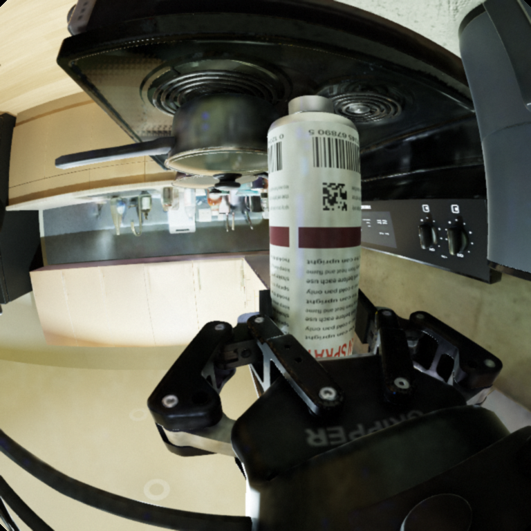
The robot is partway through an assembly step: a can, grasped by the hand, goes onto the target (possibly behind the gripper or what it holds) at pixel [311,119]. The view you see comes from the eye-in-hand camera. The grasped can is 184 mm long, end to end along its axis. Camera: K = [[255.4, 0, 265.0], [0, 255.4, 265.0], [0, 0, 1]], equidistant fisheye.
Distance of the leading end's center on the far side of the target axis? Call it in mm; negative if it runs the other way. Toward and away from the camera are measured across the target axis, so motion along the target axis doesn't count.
4

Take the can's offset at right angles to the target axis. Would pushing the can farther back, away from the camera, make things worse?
Yes

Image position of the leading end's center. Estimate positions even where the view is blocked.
(312, 127)

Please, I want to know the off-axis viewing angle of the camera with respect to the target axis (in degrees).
69°

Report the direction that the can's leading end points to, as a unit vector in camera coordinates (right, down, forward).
[-0.02, -0.98, -0.19]

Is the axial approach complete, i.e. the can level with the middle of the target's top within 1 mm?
no

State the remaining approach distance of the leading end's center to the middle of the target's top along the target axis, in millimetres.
4 mm

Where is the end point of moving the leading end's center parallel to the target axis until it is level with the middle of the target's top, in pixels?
(312, 121)
